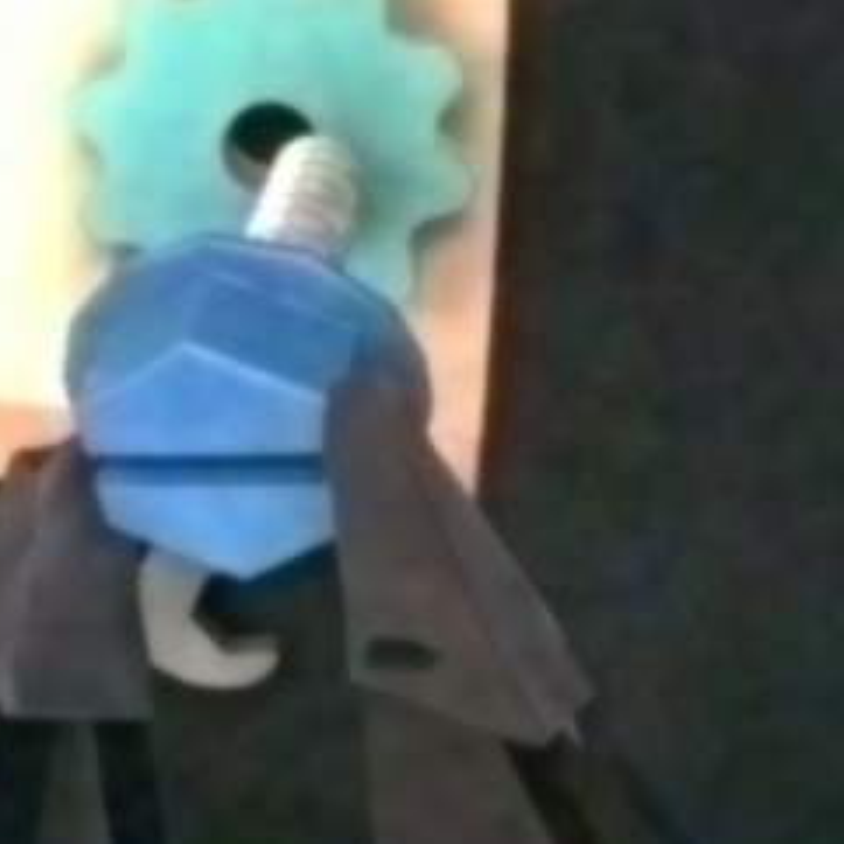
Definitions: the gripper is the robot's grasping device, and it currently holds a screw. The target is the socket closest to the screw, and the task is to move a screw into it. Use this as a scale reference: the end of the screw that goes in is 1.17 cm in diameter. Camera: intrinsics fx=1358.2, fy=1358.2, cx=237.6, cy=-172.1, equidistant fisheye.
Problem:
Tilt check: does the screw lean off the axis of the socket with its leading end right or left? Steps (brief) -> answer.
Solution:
Leading end at (316, 171)
50 mm back along its center line: (231, 411)
If it were straight, that would be at (278, 288)
The difference has a component of 49.3 px left
At about 11.1 px/mm, that's 49.3 / 11.1 = 4.4 mm
Its back end leans asin(4.4 / 50) = 5° that way, so its leading end points right
Final answer: Right

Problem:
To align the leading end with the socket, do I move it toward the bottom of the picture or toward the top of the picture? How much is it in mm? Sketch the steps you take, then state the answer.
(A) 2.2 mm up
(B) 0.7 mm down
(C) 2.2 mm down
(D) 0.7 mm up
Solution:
Leading end at (316, 171), socket at (269, 149)
Gap along the axis ≈ 2.5 mm
Pushed straight in, it lands at (317, 167)
Its miss has a component of 16.7 px toward the bottom of the picture
Scale that way ≈ 7.72 px/mm
Offset = 16.7 / 7.72 = 2.2 mm
Final answer: A

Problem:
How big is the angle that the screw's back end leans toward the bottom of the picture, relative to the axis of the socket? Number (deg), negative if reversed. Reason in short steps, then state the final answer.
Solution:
Leading end at (316, 171)
50 mm back along its center line: (231, 411)
If it were straight, that would be at (278, 288)
The difference has a component of 131.7 px toward the bottom of the picture
At about 10.24 px/mm, that's 131.7 / 10.24 = 12.9 mm
Its back end leans asin(12.9 / 50) = 15° that way, so its leading end points toward the top of the picture
Final answer: 15

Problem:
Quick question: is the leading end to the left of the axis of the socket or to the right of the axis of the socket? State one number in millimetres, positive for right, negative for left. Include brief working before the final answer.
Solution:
Leading end at (316, 171), socket at (269, 149)
Gap along the axis ≈ 2.5 mm
Pushed straight in, it lands at (317, 167)
Its miss has a component of 48.1 px right
Scale that way ≈ 7.93 px/mm
Offset = 48.1 / 7.93 = 6.1 mm
Final answer: 6.1

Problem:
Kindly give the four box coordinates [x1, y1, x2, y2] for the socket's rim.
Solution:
[222, 103, 317, 195]

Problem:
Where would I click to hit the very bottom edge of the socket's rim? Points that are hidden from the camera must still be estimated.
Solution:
(269, 196)

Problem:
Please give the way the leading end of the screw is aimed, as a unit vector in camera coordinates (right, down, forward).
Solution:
[0.21, -0.22, 0.95]

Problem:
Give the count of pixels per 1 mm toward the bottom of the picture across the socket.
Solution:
7.7

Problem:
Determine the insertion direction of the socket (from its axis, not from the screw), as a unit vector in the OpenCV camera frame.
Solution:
[0.12, 0.04, 0.99]
